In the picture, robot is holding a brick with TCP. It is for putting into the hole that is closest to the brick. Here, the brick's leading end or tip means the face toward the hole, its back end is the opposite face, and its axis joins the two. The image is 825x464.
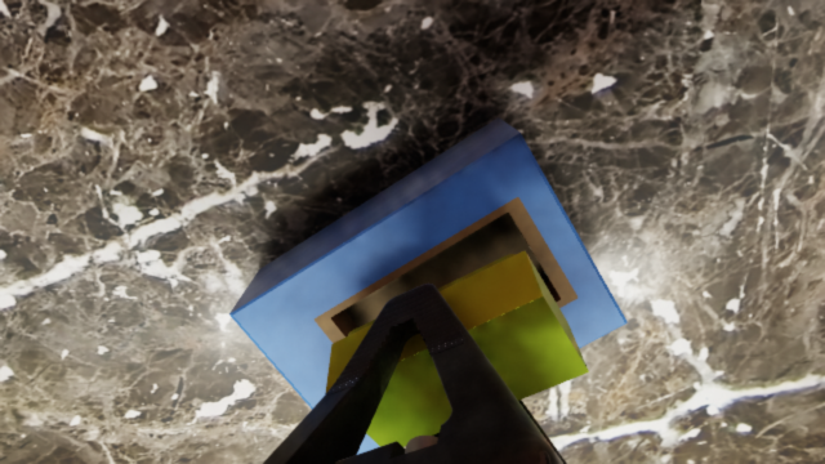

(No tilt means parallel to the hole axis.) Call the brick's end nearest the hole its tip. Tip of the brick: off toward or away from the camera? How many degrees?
Toward, 14°
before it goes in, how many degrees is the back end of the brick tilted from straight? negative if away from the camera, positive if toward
-14°
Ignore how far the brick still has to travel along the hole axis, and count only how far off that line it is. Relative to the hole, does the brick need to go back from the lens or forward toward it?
Back from the lens, 3.2 mm.
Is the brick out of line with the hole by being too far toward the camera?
Yes
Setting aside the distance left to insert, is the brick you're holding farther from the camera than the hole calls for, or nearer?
Nearer
